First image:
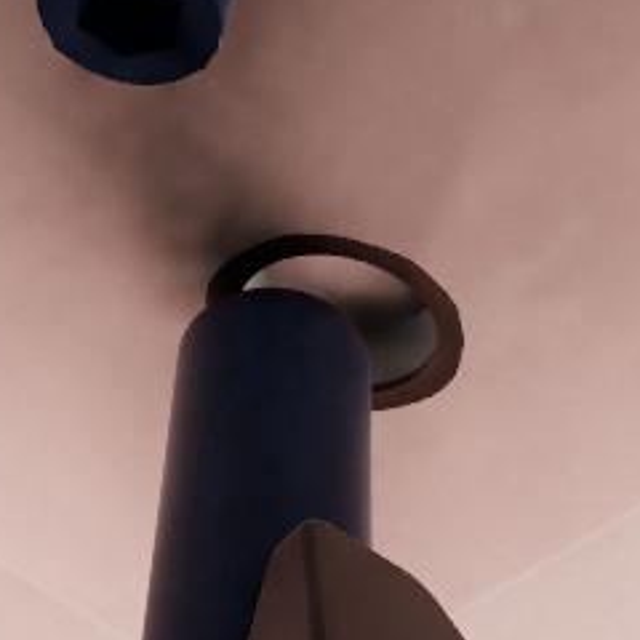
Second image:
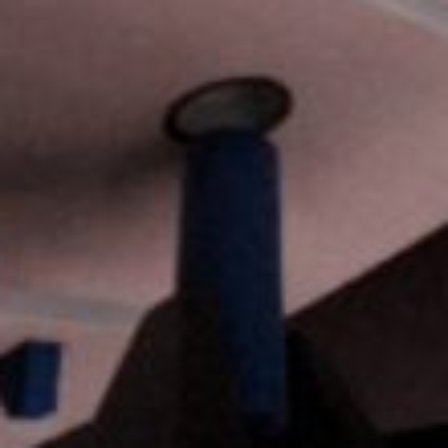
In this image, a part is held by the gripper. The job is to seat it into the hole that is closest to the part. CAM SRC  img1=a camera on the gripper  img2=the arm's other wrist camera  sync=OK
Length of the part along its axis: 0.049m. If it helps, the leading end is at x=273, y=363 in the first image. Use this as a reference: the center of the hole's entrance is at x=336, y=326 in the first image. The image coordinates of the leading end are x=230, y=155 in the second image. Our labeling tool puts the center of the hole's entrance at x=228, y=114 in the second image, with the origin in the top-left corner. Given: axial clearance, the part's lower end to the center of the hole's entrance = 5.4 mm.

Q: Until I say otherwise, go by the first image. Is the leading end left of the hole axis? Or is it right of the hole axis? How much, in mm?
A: 4.4 mm left
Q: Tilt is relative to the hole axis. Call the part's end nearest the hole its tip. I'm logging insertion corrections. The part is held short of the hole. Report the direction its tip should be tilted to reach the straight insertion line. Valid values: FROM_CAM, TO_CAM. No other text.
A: TO_CAM
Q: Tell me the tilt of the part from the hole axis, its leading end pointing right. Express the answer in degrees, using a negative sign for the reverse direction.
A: -6.6
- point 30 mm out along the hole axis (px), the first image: x=269, y=629
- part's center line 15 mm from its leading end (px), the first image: x=266, y=483
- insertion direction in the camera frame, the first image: [0.21, -0.63, 0.75]
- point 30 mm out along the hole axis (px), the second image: x=268, y=280
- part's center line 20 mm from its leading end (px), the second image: x=229, y=257
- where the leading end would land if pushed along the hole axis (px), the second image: x=224, y=128
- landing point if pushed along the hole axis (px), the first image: x=285, y=315
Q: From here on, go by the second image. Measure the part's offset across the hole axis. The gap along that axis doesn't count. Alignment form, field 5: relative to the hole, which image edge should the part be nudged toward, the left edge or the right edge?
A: Right edge
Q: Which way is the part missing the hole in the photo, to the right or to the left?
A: It's missing it to the left.
